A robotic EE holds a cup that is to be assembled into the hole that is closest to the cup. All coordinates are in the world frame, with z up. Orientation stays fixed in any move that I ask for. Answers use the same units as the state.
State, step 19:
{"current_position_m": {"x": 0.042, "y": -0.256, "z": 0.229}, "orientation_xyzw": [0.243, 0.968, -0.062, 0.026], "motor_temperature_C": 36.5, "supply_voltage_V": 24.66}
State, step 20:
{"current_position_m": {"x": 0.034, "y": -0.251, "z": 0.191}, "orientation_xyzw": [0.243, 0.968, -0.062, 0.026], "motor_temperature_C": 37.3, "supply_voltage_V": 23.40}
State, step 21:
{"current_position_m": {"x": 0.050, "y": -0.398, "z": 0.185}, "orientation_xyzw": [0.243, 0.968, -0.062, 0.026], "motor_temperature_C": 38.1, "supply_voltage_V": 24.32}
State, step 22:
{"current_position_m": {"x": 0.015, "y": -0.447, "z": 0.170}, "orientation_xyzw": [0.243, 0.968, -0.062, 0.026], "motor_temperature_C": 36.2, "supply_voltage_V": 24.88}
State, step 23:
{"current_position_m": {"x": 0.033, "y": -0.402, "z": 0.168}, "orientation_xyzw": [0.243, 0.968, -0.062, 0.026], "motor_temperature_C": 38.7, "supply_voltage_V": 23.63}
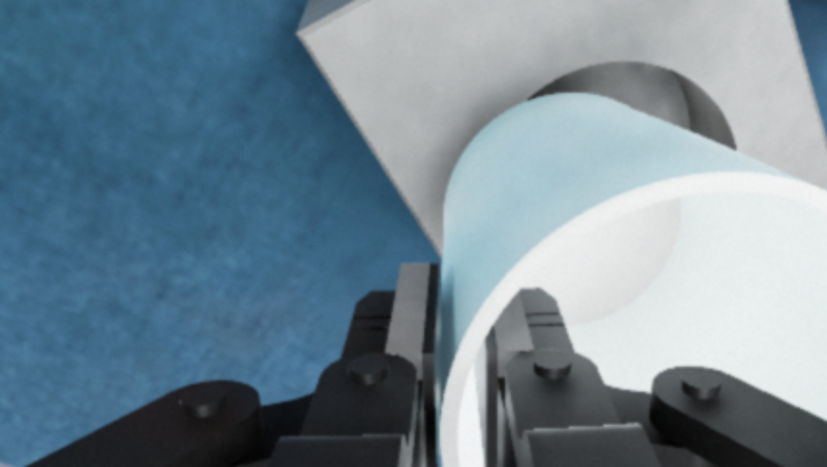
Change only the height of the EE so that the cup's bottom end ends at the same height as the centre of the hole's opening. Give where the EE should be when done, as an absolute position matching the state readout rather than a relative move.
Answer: {"x": 0.033, "y": -0.402, "z": 0.162}
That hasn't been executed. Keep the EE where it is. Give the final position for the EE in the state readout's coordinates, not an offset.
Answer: {"x": 0.033, "y": -0.402, "z": 0.168}
